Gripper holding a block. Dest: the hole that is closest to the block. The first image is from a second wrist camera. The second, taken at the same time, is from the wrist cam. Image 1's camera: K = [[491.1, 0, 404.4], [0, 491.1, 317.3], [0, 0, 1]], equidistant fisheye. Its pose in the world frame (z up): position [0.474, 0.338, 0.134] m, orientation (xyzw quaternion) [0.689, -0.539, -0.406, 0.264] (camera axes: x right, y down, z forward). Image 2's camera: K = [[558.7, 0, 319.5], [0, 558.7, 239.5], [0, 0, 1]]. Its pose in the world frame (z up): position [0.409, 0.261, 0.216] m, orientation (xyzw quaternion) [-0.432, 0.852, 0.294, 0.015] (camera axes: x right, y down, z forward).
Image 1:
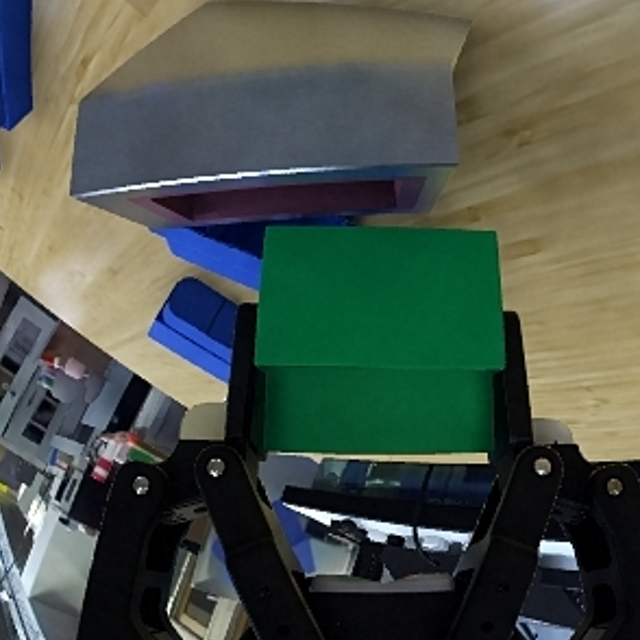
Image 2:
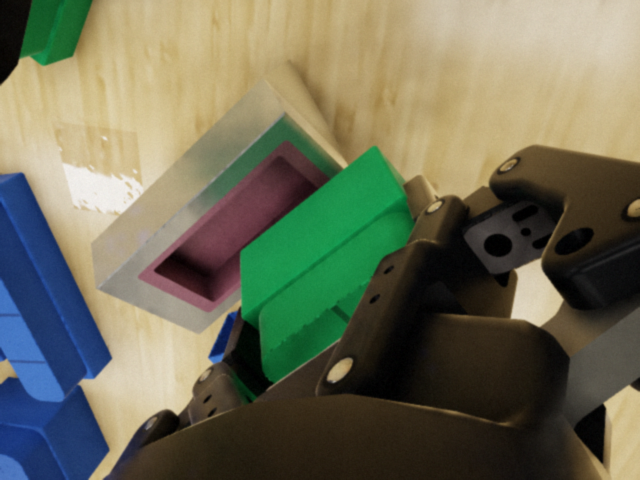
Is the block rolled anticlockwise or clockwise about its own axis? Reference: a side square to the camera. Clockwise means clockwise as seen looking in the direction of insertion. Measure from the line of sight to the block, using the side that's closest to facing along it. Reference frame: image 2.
Anticlockwise
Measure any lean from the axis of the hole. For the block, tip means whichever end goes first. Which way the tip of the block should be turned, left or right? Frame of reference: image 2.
It should be turned to the left.
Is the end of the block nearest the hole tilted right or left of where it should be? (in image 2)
right
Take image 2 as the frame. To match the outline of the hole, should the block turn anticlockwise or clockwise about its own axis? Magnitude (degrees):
1° anticlockwise
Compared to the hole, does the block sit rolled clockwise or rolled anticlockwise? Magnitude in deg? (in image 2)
1° clockwise
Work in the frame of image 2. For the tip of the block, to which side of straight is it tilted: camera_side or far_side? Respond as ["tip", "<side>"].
["tip", "far_side"]
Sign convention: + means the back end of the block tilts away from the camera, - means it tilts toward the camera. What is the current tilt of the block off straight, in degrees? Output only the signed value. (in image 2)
-14
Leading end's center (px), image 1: (380, 250)
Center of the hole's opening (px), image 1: (280, 201)
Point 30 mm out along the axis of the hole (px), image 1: (283, 312)
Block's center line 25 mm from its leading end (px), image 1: (379, 332)
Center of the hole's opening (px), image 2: (243, 234)
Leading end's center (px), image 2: (331, 228)
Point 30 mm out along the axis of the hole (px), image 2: (266, 290)
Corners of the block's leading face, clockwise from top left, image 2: (238, 252), (375, 143), (424, 203), (293, 300)
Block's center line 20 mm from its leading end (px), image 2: (340, 258)
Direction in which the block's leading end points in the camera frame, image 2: [-0.13, -0.52, 0.84]
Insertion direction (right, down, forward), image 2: [-0.35, -0.63, 0.69]
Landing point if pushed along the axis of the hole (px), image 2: (319, 207)
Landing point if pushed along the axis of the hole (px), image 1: (378, 207)
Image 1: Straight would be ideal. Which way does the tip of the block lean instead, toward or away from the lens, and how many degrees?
Away from the lens, 16°
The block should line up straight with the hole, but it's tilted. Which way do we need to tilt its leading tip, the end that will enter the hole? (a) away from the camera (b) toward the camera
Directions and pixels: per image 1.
b
